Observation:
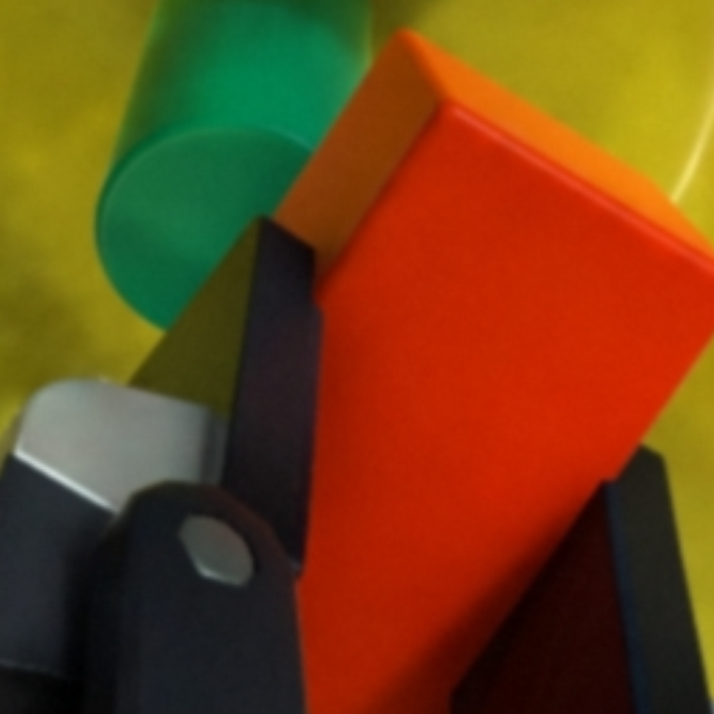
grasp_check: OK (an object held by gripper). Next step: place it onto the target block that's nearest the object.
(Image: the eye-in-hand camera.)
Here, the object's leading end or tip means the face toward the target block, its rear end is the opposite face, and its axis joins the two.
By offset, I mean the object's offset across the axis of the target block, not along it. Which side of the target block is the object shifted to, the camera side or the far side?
The camera side, 3.5 mm.

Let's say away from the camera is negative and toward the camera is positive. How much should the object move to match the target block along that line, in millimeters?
-3.5 mm

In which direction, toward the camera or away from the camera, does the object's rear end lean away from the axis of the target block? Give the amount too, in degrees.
toward, 13.4 degrees

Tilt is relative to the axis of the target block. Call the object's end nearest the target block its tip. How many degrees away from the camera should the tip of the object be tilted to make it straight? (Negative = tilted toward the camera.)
-13.4°

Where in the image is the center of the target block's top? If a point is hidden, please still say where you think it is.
[228, 239]

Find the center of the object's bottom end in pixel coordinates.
[349, 370]

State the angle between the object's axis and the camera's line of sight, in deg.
23.0 degrees

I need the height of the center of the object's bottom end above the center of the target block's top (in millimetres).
26.4 mm

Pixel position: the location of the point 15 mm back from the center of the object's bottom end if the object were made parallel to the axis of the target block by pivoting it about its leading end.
[345, 472]

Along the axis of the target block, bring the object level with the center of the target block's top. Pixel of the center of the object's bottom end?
[356, 223]
